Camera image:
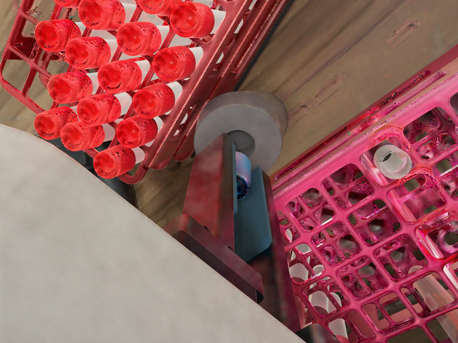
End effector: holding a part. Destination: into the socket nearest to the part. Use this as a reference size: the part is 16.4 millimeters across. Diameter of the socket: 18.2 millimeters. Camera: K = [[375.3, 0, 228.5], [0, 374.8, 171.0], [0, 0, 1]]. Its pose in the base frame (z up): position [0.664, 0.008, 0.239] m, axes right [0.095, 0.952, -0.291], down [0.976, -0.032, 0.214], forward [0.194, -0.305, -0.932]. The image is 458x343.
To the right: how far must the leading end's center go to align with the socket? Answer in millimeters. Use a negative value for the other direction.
1.8

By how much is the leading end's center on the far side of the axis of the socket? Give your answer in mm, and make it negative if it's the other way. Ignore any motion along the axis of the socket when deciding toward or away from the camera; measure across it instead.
-0.4

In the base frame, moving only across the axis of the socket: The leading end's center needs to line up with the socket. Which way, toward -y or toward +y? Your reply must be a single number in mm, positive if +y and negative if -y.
1.6

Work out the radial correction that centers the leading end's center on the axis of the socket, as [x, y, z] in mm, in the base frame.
[0.5, 1.6, -0.6]

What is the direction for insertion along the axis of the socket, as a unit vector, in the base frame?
[-0.40, -0.21, -0.89]

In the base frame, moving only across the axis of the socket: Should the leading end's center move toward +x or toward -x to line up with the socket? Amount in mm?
0.5 mm +x

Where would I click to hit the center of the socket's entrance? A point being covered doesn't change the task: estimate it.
[237, 145]

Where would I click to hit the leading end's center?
[233, 165]

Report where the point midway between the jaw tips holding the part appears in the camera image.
[232, 168]

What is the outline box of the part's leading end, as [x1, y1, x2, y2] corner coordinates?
[216, 150, 251, 180]

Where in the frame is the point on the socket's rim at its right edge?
[255, 145]

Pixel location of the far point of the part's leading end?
[233, 180]

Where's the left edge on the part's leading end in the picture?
[216, 165]

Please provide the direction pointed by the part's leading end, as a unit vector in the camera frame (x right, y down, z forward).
[0.04, -0.53, 0.85]

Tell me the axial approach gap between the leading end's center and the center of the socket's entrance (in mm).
19.5

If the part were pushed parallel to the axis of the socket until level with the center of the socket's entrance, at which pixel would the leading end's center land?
[234, 144]

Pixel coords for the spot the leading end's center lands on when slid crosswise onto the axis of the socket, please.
[237, 166]

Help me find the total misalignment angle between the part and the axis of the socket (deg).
3
